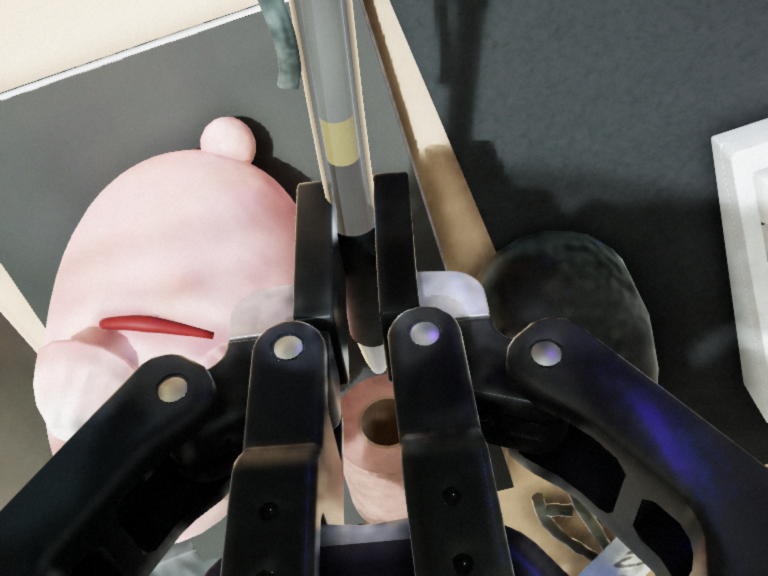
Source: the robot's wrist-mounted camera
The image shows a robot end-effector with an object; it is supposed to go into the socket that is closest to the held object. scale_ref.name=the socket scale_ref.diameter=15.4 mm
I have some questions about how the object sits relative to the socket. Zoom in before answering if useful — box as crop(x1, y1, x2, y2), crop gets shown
crop(260, 250, 530, 520)
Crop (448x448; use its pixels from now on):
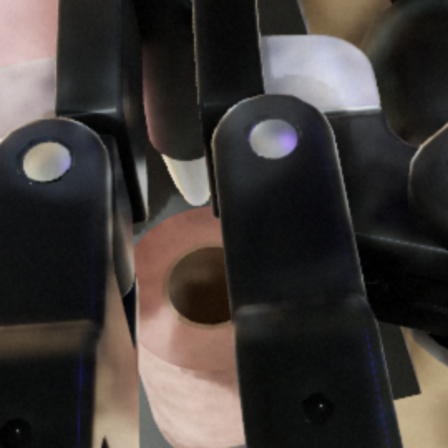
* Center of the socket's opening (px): (211,284)
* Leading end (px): (197,196)
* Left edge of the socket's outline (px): (168,293)
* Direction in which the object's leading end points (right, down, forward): [0.08, 0.63, 0.77]
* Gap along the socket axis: 30.8 mm
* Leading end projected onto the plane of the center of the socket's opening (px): (215,292)

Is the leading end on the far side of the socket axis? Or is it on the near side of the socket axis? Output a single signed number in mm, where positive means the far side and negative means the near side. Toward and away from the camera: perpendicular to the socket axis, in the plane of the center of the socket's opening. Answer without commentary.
-1.6

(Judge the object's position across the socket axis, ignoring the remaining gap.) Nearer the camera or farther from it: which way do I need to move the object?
Farther from it.

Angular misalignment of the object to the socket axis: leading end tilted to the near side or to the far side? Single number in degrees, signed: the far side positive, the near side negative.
0

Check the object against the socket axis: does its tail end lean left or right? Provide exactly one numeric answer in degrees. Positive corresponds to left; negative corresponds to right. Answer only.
-1

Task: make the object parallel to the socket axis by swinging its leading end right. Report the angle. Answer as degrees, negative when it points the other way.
1
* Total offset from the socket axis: 1.6 mm
